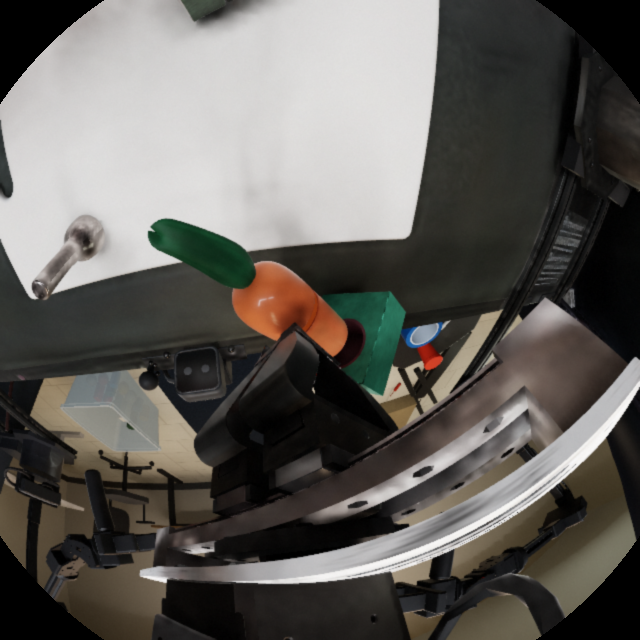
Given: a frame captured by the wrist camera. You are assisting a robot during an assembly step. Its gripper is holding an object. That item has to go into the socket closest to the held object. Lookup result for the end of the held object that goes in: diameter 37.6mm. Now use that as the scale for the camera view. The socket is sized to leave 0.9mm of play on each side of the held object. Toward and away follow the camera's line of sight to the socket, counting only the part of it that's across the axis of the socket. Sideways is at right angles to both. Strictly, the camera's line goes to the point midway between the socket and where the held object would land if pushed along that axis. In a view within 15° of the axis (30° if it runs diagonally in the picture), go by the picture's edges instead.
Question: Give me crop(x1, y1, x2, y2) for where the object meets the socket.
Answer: crop(140, 190, 420, 470)
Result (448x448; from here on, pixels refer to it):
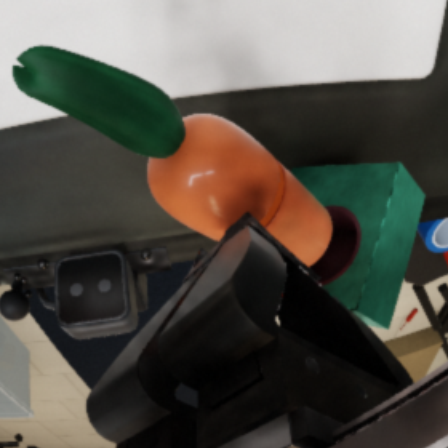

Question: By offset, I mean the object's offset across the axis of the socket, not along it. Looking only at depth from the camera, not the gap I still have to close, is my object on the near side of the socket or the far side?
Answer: It's on the near side.

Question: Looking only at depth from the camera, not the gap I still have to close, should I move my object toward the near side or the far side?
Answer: Toward the far side.

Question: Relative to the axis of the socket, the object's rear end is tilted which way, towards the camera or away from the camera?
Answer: towards

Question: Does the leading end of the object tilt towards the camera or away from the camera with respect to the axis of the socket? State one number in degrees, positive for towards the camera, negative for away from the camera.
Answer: -5

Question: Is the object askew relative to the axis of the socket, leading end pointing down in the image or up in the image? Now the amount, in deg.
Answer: 1° up

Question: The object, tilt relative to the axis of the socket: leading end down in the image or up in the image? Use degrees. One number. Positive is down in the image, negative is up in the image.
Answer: -1
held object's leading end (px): [298, 235]
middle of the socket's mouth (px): [320, 245]
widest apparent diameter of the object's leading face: 76 px
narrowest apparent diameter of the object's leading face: 58 px
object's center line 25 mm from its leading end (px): [264, 212]
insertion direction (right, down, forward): [0.60, 0.47, 0.65]
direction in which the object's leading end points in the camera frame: [0.56, 0.42, 0.71]
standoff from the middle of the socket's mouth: 17.8 mm
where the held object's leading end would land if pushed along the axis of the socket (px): [320, 251]
